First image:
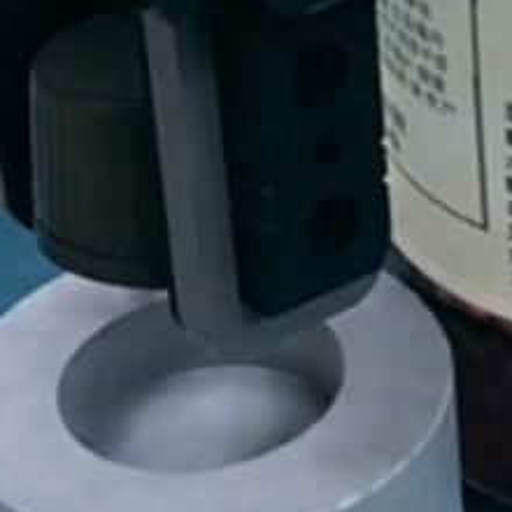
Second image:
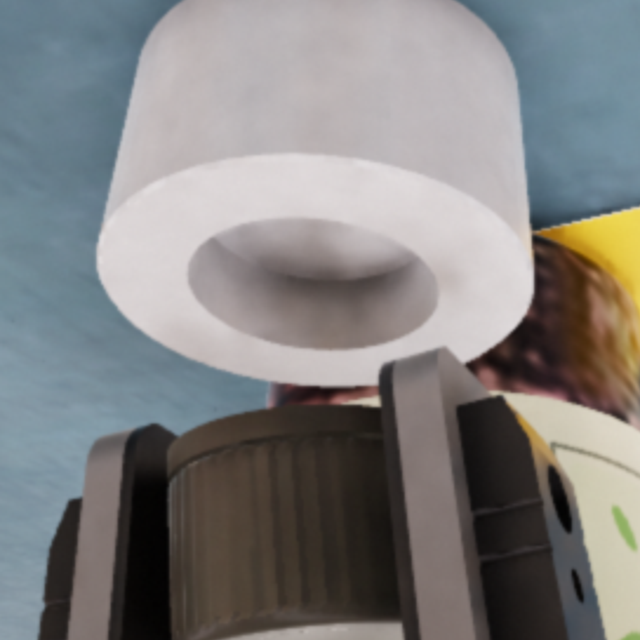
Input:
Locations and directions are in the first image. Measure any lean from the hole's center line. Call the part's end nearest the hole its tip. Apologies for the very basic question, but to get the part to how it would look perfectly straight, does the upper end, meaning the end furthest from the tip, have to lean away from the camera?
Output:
No

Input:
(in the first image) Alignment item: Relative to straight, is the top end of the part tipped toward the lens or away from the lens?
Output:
The top end is tipped 9.1° away from the lens.

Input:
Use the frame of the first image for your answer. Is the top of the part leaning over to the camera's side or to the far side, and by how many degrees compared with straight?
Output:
To the far side, 9.1 degrees.

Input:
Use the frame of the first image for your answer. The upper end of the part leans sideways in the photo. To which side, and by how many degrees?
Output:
Right, 6.2°

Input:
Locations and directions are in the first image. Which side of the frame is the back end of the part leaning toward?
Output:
Right

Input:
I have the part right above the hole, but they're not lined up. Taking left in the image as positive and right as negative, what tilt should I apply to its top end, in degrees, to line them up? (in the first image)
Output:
6.2°
